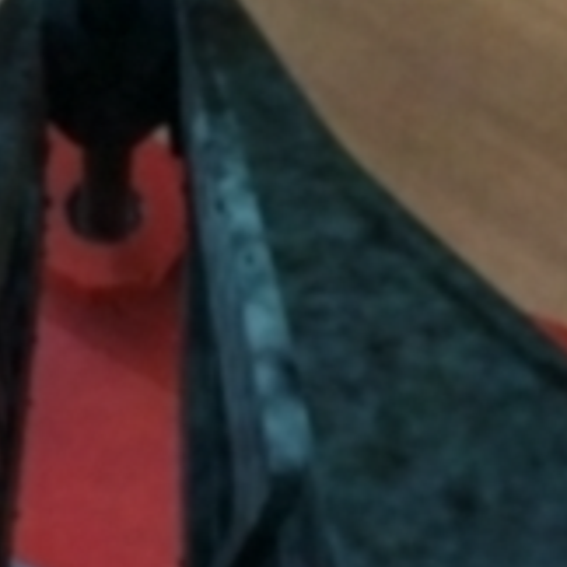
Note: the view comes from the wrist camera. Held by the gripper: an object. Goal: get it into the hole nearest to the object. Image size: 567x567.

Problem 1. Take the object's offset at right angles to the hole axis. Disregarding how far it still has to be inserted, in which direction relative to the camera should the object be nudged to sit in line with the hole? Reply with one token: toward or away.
away

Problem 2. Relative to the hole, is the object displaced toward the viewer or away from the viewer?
Toward the viewer

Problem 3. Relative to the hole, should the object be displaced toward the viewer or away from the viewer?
Away from the viewer

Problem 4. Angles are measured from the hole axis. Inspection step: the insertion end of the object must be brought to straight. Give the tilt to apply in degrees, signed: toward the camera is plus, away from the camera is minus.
-8°

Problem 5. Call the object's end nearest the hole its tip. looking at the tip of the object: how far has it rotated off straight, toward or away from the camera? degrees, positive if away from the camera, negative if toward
-8°

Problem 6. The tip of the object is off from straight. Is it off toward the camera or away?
toward
